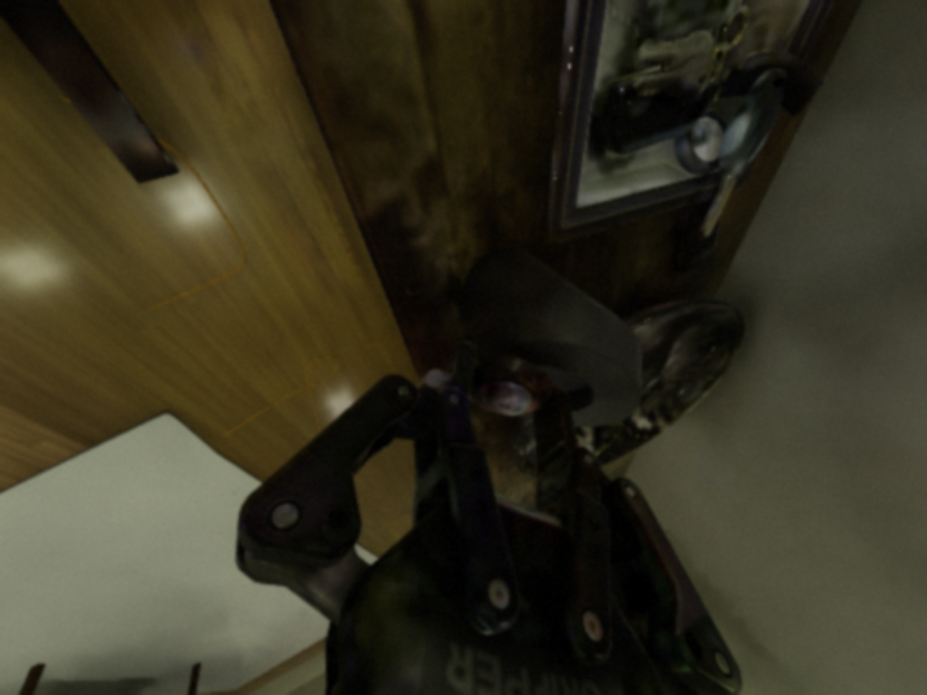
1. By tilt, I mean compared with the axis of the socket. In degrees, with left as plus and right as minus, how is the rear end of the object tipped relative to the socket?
-4°

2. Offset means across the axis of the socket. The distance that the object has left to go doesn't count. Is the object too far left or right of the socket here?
left

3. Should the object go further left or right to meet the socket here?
right

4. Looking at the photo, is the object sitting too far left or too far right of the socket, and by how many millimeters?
Too far left, 23.3 mm

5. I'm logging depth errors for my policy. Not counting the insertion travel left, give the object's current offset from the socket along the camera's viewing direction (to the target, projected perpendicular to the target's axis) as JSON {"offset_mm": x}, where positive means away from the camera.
{"offset_mm": -22.7}

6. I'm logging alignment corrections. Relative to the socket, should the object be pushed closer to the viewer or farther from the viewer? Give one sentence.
It should be pushed farther from the viewer.

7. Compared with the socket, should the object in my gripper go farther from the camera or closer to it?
It should go farther from the camera.
